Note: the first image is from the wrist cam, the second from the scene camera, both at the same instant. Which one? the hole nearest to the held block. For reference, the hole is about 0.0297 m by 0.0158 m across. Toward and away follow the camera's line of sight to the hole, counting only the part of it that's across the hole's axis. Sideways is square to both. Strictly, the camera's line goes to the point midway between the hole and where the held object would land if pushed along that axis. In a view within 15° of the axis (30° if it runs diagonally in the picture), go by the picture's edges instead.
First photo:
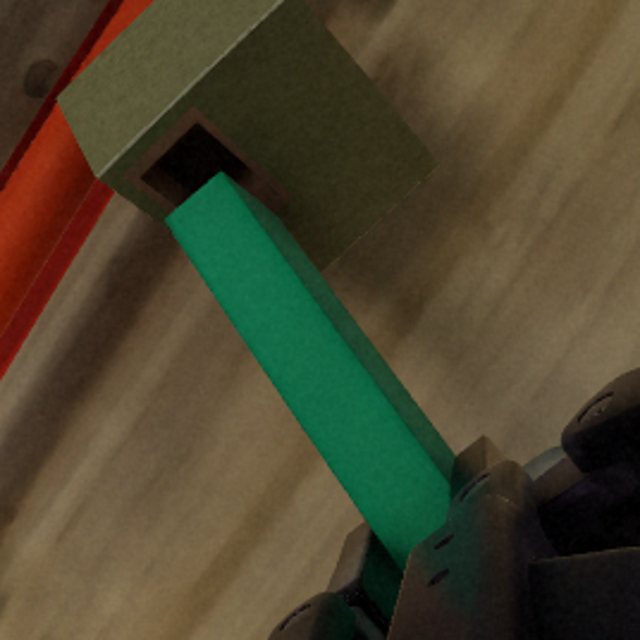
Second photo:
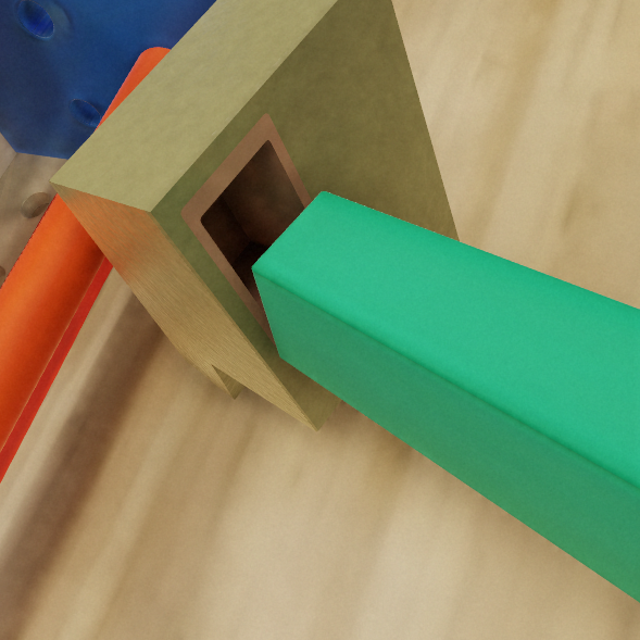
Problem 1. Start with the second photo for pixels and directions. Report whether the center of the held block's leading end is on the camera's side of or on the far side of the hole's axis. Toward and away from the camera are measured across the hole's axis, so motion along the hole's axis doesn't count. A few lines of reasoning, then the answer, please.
The second photo: leading end at [297, 283], hole at [274, 245]
The first photo: leading end at [223, 217], hole at [212, 186]
Let g be the gap along the axis, d the offset away from the second photo's camera, and s the offset downward in the second photo
s ≈ 4.4 mm
In the second photo it looks 4.9 mm out along the axis: 0.78 g + 0.62 d - 0.02 s = 4.9
In the first photo it looks -1.7 mm across the axis (right is positive): 0.64 d - 0.77 s = -1.7
Solving: g = 4.3 mm, d = 2.6 mm
Answer: Far side
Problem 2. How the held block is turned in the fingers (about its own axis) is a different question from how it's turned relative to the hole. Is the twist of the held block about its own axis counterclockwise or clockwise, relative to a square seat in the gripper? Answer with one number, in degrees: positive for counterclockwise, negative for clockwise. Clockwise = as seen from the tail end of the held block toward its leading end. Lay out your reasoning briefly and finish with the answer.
Across its leading end, its midline runs from [265, 318] to [328, 249]
Square in the fingers, that would run from [265, 318] to [328, 248]
So it's rolled about 1° clockwise
Answer: -1
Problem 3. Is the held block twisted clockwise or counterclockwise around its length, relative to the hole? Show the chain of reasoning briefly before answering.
Across its leading end, its midline runs from [265, 318] to [328, 249]
Matched to the hole, that would run from [265, 319] to [328, 248]
So it's rolled about 2° clockwise
Answer: Clockwise
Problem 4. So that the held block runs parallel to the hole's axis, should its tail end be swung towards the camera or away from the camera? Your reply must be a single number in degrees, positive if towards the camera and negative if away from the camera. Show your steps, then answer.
If it were straight, the held block would be seen about 55° from end-on
It's seen about 68° from end-on
Its tail end leans 68 - 55 = 13° away from the camera, so its leading end points towards the camera
Answer: 13
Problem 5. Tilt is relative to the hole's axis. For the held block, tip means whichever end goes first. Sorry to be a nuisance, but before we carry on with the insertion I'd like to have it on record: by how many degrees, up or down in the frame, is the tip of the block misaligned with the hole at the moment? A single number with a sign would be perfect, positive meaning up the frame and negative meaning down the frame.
+9°
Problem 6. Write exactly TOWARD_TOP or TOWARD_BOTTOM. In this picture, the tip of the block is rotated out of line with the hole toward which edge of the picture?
TOWARD_TOP
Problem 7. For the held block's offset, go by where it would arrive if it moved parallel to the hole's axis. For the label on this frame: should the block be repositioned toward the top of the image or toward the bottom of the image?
Top
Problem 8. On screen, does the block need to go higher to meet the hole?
Yes
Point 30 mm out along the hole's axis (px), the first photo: [275, 278]
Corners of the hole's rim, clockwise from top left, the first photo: [138, 177], [197, 121], [279, 194], [226, 244]
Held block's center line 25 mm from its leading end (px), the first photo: [288, 309]
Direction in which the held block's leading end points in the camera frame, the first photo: [-0.53, -0.71, 0.46]
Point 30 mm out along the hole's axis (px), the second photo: [506, 314]
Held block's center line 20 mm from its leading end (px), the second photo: [438, 360]
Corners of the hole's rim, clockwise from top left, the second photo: [268, 138], [334, 266], [279, 335], [198, 219]
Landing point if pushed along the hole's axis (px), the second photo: [275, 275]
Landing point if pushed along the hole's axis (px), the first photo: [215, 205]
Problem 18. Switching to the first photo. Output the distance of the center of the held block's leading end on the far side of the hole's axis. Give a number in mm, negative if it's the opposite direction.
4.9
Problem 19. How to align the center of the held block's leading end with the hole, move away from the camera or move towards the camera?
Towards
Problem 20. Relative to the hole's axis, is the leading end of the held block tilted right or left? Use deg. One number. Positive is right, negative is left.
-1
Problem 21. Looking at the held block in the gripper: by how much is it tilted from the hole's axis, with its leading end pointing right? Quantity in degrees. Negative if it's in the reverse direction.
-1
